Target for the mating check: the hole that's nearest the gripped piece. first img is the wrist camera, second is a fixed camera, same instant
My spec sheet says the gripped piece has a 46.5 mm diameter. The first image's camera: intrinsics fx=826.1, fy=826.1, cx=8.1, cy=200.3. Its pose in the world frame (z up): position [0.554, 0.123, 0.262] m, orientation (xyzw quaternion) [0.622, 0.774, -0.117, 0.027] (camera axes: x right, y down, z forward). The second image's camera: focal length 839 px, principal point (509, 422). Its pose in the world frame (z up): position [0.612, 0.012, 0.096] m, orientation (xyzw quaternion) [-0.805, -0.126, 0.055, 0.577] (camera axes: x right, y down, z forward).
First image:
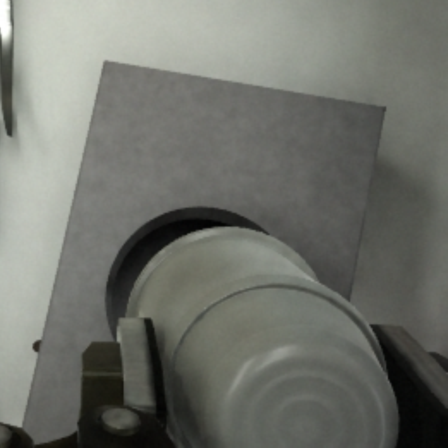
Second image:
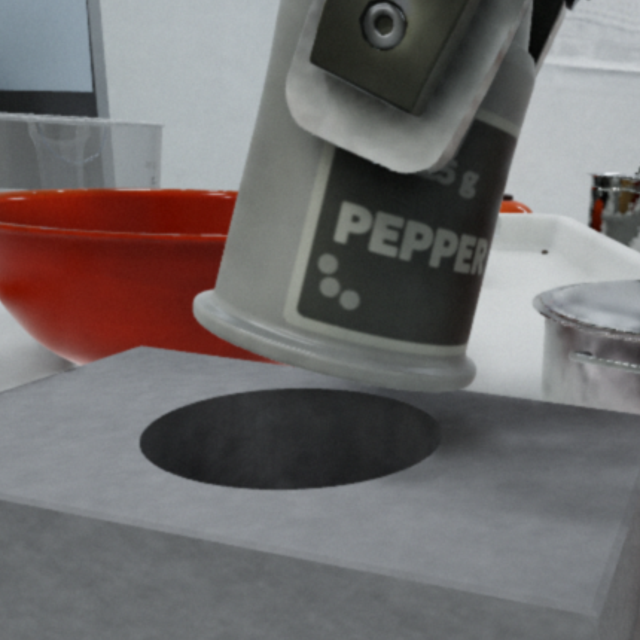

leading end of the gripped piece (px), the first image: (224, 324)
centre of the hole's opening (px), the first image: (200, 301)
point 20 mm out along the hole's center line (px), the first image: (204, 298)
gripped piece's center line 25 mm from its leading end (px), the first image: (245, 351)
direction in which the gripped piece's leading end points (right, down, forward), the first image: [0.09, -0.07, 0.99]
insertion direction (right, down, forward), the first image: [0.19, 0.15, 0.97]
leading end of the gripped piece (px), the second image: (338, 346)
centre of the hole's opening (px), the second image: (297, 430)
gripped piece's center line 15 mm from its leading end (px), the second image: (359, 258)
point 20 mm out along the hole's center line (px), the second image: (293, 311)
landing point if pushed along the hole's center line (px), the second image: (338, 423)
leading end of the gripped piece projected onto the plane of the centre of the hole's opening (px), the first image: (221, 324)
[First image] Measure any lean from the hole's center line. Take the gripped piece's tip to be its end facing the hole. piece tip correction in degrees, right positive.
5
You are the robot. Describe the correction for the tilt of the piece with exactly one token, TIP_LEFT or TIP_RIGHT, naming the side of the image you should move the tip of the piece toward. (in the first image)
TIP_RIGHT
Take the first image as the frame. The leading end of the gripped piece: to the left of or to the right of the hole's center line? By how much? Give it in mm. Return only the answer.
5 mm right
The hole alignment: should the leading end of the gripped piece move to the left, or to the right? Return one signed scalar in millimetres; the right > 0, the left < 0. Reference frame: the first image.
-5
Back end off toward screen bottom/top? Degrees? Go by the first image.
Toward screen bottom, 13°
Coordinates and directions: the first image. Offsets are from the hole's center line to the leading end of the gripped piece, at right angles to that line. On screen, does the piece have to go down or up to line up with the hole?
Up
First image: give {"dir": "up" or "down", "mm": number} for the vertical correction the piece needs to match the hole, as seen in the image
{"dir": "up", "mm": 6}
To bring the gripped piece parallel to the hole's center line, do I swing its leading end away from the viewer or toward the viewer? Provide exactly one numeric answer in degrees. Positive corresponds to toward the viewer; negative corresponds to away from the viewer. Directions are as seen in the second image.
-2
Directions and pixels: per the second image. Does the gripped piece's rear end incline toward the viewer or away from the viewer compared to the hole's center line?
away
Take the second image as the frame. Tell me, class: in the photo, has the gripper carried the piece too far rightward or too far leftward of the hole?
It has carried it too far rightward.
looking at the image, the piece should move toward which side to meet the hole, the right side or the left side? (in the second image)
the left side
